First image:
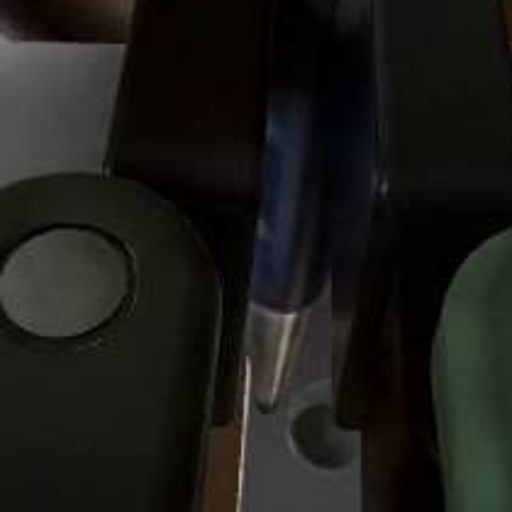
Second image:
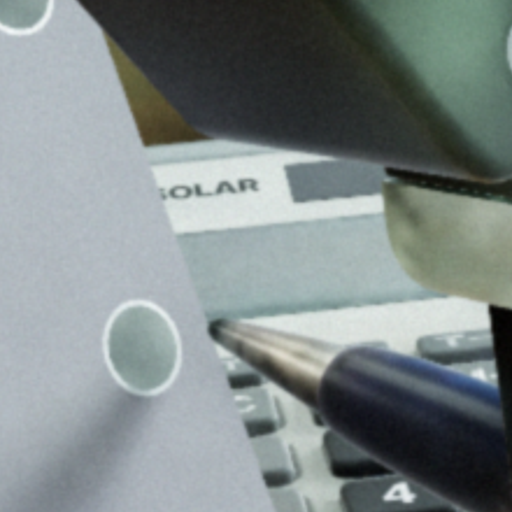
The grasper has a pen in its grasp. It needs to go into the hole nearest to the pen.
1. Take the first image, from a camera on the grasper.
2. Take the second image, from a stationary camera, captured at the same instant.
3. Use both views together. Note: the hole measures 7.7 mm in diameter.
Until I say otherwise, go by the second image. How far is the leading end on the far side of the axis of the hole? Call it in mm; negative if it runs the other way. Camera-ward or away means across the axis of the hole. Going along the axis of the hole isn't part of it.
6
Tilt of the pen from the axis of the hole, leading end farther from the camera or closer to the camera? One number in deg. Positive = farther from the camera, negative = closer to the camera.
-1
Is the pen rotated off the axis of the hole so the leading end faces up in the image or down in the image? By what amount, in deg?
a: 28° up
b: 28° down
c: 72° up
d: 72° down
a
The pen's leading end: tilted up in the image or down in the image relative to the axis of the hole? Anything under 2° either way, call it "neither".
Up
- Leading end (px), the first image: x=265, y=410
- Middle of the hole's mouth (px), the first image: x=330, y=426
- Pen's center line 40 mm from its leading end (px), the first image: x=308, y=74
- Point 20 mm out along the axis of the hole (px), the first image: x=344, y=383
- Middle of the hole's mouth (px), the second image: x=142, y=347
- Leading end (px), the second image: x=212, y=326
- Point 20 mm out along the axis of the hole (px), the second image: x=283, y=309
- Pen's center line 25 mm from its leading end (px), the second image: x=411, y=415
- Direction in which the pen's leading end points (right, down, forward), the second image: [-0.69, -0.21, 0.69]
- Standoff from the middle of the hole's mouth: 3 mm
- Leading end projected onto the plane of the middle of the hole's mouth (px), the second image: x=195, y=331
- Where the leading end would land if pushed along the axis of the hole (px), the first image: x=265, y=415
